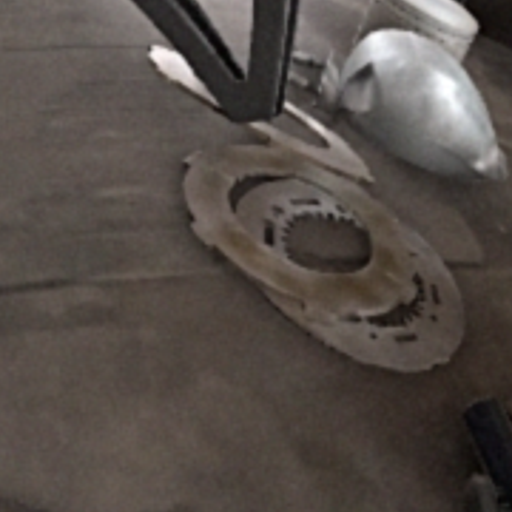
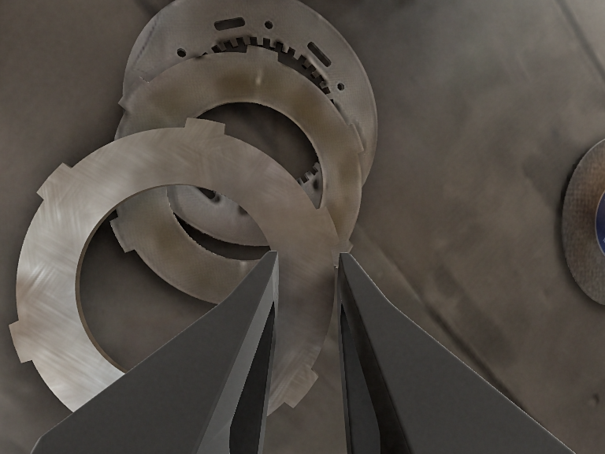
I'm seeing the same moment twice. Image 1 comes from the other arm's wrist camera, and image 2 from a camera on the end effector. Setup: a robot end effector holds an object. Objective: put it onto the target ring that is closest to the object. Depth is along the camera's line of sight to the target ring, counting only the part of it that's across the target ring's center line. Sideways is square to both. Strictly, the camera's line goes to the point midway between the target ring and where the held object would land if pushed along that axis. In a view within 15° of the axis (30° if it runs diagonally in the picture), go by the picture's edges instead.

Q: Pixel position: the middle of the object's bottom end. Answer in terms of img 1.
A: (260, 111)

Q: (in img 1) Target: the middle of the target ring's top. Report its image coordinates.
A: (303, 218)

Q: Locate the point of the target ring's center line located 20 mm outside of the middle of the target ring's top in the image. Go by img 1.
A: (321, 180)

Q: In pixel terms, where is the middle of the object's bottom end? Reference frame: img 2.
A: (178, 282)

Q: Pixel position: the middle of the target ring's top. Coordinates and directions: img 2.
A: (248, 182)

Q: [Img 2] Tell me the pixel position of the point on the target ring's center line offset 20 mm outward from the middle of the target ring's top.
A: (260, 178)

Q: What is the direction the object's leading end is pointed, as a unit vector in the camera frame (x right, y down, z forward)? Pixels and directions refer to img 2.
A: [-0.01, 0.06, 1.00]

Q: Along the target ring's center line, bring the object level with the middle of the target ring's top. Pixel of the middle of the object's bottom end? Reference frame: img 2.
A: (176, 272)

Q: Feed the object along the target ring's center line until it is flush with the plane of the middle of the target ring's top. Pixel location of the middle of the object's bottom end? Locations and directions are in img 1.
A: (245, 151)

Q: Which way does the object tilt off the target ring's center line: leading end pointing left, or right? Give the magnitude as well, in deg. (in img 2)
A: 19° right

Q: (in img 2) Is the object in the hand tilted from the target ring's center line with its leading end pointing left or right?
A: right

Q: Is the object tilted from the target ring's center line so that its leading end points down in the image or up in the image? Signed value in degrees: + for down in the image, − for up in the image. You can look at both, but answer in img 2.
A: 6

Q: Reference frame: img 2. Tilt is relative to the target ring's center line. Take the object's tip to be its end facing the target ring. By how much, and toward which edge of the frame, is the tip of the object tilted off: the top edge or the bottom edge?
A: 6° toward the bottom edge

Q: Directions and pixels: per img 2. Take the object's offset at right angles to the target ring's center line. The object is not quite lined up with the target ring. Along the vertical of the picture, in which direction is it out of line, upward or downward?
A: Downward

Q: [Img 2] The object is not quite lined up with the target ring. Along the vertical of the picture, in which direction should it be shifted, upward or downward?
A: Upward
